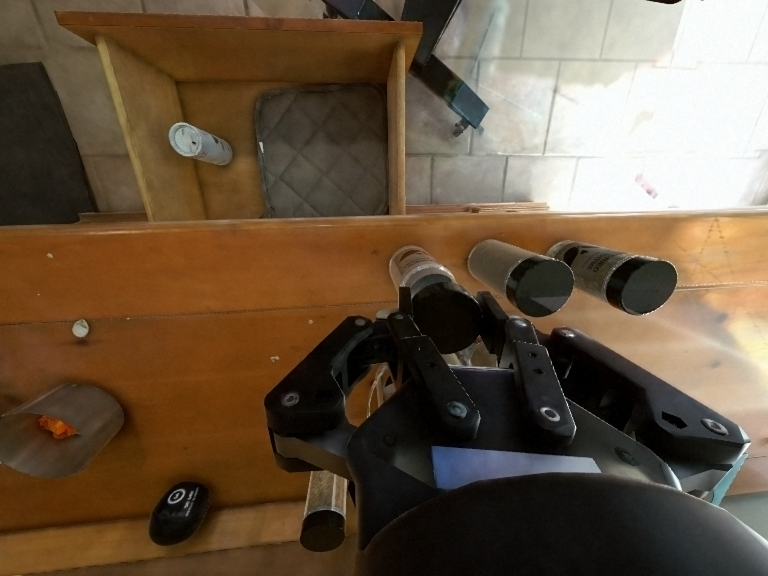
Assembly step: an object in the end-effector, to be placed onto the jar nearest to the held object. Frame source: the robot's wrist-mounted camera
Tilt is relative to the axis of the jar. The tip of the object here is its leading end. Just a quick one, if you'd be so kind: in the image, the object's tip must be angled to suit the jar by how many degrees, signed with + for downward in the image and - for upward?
+4°
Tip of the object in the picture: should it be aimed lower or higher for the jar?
lower
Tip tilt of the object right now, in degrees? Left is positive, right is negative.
-8°
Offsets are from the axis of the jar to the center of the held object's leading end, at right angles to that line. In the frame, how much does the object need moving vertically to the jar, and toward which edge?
2 mm, toward the top edge
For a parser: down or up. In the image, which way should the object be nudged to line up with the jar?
up
